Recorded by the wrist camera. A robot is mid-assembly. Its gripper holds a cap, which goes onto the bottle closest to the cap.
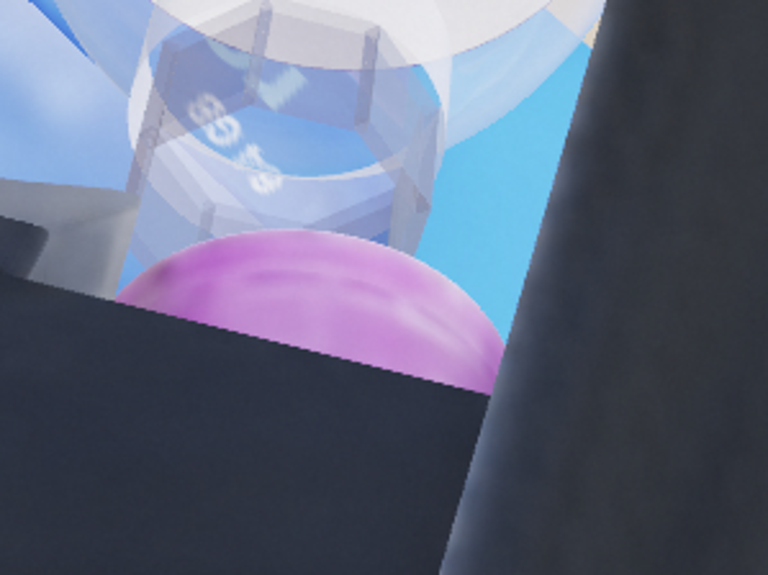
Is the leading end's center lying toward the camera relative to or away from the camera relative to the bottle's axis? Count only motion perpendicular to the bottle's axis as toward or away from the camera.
Toward
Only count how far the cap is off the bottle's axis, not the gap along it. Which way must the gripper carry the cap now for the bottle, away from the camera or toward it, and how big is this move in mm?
Away from the camera, 2.2 mm.
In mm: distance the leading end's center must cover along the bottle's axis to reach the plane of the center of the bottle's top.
20.7 mm
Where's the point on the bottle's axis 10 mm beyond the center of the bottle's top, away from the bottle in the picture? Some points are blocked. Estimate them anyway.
[258, 303]
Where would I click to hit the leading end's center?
[302, 387]
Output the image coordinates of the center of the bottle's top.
[272, 219]
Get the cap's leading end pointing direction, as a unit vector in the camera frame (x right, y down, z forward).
[0.00, -0.60, 0.80]
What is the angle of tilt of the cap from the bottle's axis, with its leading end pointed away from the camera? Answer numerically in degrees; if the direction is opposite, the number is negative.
-3
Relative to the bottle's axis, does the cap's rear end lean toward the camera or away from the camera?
Away
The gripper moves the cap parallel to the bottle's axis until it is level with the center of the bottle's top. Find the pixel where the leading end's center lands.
[326, 205]
